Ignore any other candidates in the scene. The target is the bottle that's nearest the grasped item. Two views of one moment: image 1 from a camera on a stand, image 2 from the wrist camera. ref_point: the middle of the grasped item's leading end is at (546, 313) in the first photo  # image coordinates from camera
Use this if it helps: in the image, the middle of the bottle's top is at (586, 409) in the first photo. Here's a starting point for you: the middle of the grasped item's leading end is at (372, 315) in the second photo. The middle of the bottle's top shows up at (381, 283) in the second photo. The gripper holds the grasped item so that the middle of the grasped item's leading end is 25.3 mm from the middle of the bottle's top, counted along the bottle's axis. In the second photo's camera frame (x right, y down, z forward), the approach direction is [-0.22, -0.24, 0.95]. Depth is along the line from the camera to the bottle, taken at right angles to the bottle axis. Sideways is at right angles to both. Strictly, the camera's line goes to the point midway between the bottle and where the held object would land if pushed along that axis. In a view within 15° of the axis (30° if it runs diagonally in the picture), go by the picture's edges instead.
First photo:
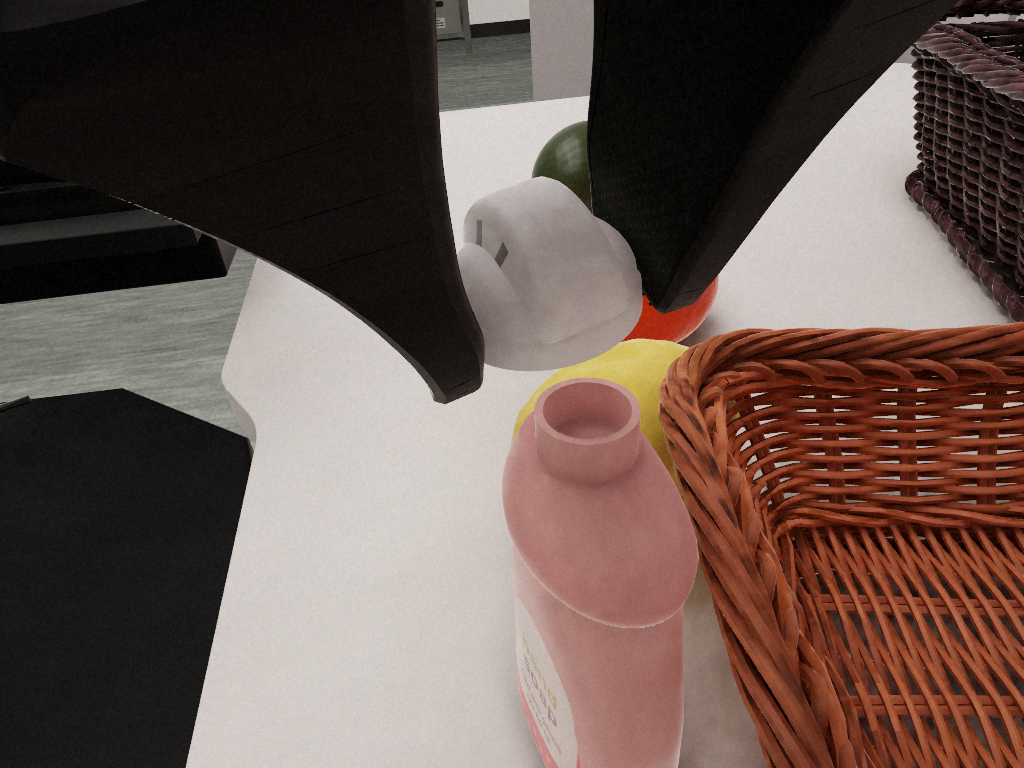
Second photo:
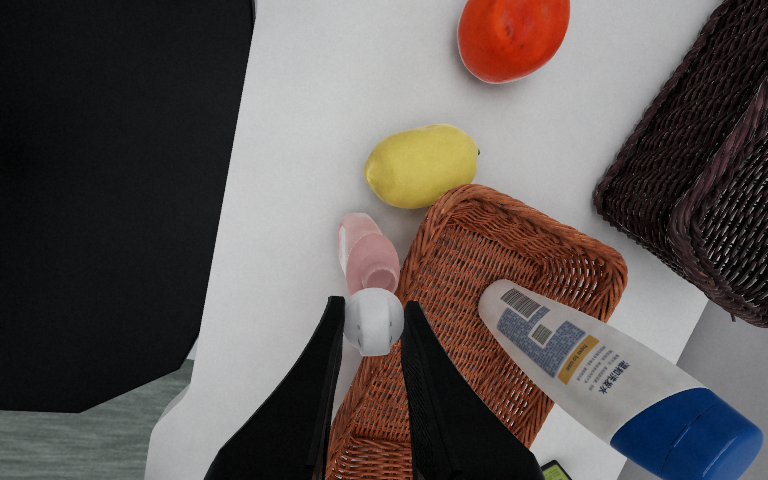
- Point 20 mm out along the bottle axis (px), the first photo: (586, 313)
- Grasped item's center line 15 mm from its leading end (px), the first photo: (532, 223)
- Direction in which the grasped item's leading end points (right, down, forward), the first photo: [0.16, 0.74, 0.65]
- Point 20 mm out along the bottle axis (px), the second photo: (390, 299)
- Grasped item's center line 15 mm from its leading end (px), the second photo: (375, 334)
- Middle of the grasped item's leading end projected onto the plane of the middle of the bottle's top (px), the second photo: (364, 292)
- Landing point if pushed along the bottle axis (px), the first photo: (551, 440)
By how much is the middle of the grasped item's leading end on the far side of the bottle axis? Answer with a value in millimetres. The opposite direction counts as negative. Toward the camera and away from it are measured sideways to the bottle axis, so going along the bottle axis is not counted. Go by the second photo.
0.5
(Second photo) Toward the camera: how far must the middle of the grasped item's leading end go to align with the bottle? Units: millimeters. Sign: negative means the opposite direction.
0.5
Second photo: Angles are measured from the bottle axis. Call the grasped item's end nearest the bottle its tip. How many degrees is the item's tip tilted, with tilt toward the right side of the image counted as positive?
7°
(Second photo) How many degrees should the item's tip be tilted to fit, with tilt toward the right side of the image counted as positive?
-7°
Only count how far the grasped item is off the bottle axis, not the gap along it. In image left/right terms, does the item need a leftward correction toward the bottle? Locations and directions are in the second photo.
No
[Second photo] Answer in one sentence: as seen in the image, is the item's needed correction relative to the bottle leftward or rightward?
Its needed correction is rightward.
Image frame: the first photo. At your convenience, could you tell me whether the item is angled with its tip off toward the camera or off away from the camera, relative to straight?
Away
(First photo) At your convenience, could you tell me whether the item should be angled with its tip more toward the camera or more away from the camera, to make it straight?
Toward
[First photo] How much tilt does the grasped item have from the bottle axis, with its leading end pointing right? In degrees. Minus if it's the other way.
5
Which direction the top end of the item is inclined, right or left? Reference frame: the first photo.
It is inclined to the left.
